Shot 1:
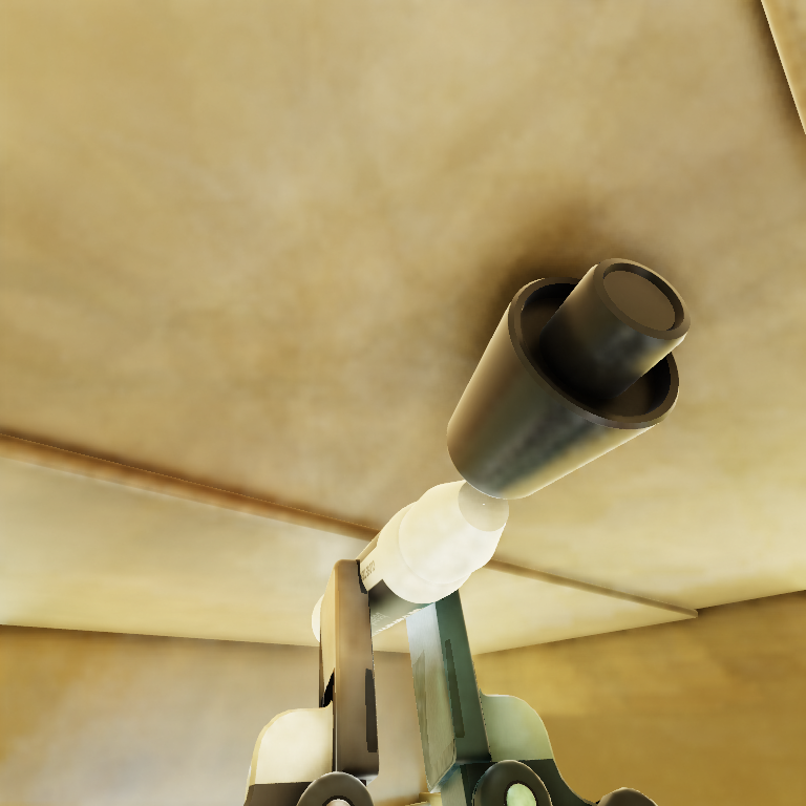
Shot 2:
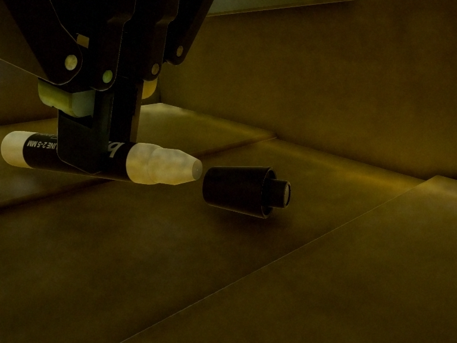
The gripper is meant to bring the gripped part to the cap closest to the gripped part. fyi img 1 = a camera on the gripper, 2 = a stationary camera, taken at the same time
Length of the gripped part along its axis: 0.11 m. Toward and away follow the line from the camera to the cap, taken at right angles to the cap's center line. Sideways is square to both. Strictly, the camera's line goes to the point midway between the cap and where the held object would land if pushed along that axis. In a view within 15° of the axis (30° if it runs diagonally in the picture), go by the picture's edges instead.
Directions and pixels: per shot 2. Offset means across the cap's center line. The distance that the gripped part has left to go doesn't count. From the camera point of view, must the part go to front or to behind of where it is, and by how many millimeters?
To behind, 2 mm
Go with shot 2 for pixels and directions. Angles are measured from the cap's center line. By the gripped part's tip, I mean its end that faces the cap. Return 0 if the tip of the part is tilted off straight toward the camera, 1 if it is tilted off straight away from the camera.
0
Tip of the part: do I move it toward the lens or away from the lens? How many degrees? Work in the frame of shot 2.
Away from the lens, 2°
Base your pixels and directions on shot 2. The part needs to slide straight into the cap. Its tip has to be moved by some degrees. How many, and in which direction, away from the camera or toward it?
2 degrees, away from the camera.
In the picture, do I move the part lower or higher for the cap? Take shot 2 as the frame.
Move it lower in the picture.
